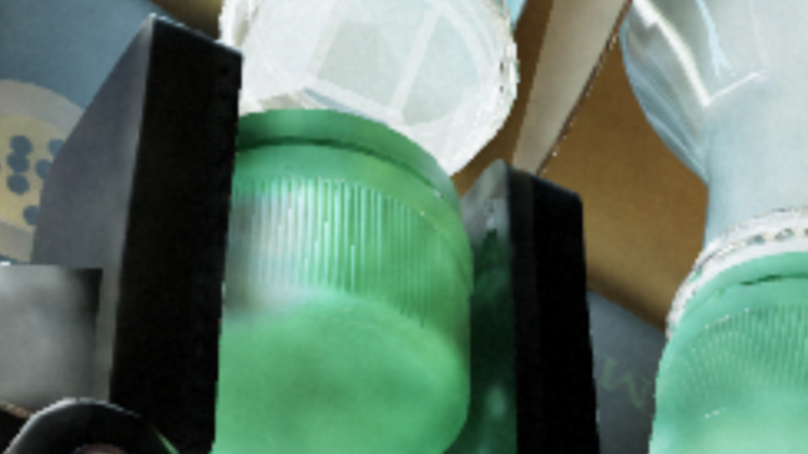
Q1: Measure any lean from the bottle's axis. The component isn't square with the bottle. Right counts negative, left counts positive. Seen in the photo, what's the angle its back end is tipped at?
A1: -15°
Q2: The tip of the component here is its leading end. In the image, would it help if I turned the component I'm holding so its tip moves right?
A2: Yes
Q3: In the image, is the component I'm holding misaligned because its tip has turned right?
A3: No
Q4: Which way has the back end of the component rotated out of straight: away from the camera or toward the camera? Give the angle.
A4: Away from the camera, 4°
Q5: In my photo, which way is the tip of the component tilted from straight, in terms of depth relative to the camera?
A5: Toward the camera
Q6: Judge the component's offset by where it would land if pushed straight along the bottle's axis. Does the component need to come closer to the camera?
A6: No.
